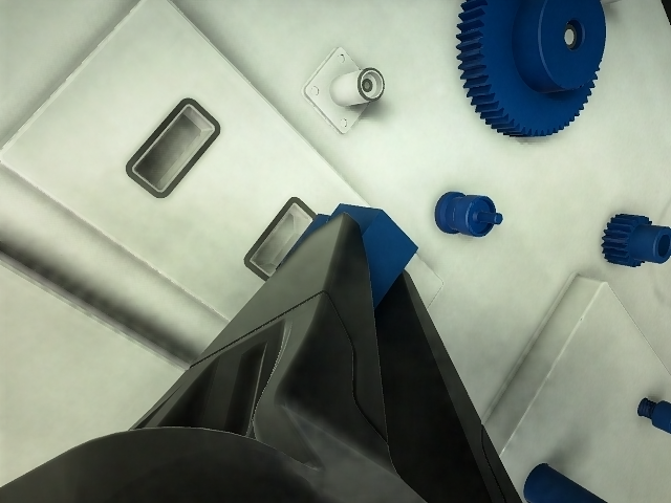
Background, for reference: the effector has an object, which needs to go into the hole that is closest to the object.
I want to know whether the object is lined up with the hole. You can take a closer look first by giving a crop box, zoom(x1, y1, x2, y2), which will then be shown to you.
zoom(230, 170, 370, 310)
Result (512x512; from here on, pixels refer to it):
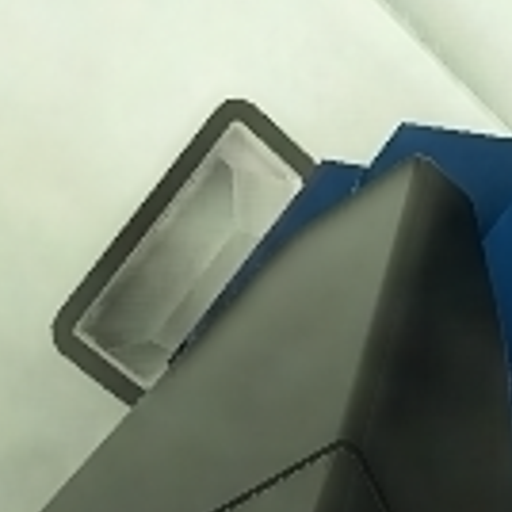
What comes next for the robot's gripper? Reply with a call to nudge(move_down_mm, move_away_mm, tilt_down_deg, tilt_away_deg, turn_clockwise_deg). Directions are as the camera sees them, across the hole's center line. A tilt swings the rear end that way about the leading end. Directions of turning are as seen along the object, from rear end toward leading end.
nudge(0.1, 2.4, 0, 1, 0)
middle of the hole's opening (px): (208, 269)
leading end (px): (288, 297)
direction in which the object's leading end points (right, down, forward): [-0.49, -0.15, 0.86]
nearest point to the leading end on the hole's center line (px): (319, 309)
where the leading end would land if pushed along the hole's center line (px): (180, 257)
